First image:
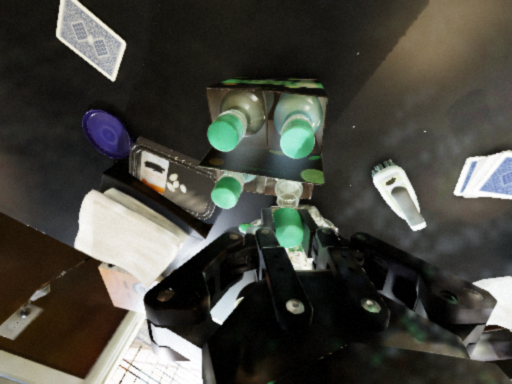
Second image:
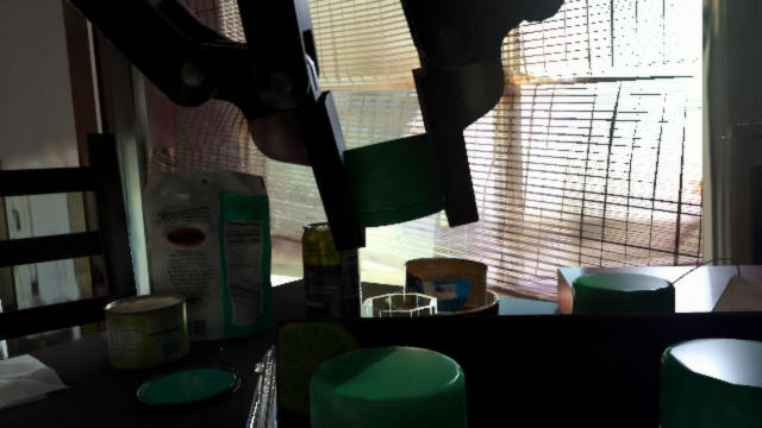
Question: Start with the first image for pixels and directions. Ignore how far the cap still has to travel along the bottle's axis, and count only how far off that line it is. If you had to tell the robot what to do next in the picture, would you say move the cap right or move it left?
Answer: I'd say move it right.
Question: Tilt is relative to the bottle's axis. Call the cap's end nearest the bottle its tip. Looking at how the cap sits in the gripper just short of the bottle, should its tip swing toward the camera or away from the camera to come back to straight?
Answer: Its tip should swing 3° toward the camera.
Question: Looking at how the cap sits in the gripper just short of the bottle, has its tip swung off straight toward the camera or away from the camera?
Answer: Its tip has swung 3° away from the camera.
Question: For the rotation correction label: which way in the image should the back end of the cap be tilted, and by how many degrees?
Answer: Left, 10°
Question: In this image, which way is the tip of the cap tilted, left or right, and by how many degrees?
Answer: Left, 10 degrees
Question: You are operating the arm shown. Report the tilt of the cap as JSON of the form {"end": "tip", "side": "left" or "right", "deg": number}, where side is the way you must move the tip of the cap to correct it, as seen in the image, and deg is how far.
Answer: {"end": "tip", "side": "right", "deg": 10}
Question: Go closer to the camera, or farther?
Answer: Closer.
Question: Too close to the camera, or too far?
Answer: Too far.
